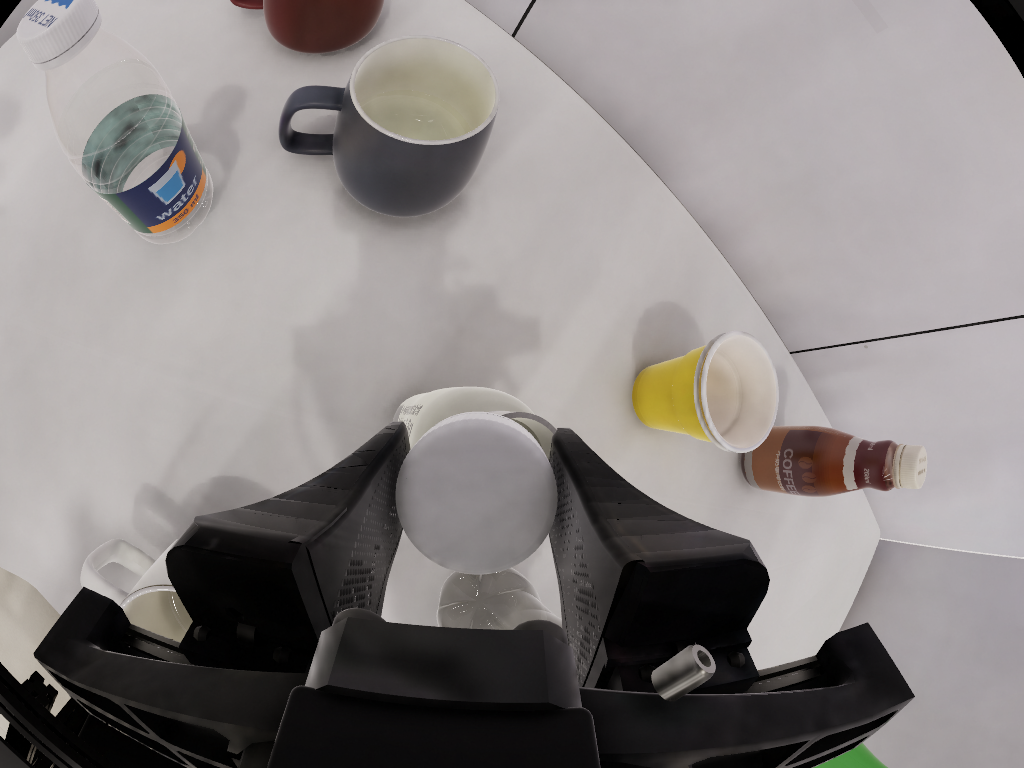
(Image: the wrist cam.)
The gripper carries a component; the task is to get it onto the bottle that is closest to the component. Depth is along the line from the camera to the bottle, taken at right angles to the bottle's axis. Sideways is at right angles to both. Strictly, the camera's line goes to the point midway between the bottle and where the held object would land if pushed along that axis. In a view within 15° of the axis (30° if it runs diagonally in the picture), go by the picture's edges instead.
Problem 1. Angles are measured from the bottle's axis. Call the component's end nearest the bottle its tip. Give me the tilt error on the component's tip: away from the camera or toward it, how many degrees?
Away from the camera, 15°
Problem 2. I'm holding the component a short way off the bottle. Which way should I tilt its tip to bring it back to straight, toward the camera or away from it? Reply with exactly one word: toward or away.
toward
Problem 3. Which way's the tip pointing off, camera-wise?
Away from the camera.
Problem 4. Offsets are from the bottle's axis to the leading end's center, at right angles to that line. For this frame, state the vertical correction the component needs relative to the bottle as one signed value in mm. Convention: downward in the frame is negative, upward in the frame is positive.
+9 mm
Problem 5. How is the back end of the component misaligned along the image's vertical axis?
Tilted down
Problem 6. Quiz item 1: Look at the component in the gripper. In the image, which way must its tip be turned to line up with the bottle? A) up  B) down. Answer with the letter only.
B
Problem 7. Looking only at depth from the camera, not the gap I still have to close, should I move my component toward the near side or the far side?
Toward the far side.
